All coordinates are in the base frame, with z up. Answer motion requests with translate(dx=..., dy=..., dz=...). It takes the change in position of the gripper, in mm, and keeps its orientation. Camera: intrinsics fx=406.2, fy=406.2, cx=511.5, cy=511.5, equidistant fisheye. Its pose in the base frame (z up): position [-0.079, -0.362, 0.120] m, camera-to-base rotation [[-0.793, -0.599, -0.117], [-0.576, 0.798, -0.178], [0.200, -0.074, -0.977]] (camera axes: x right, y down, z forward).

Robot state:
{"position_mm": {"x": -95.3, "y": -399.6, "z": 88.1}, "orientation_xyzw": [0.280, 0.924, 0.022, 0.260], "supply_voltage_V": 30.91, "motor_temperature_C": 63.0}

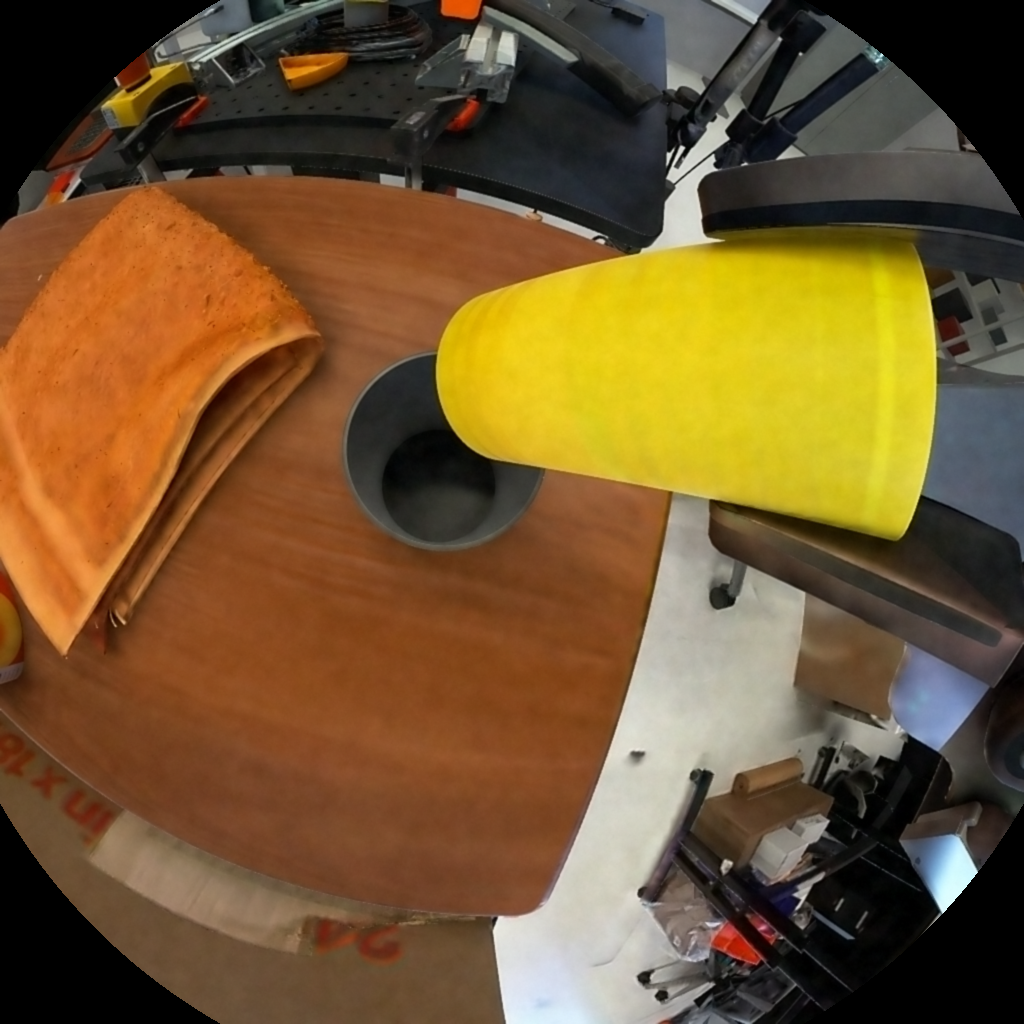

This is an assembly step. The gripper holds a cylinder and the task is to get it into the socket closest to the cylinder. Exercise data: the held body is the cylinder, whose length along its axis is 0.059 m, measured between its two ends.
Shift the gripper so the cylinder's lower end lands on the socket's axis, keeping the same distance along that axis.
translate(dx=3.1, dy=12.4, dz=0.0)
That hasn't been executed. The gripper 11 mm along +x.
translate(dx=11.0, dy=0.0, dz=0.0)
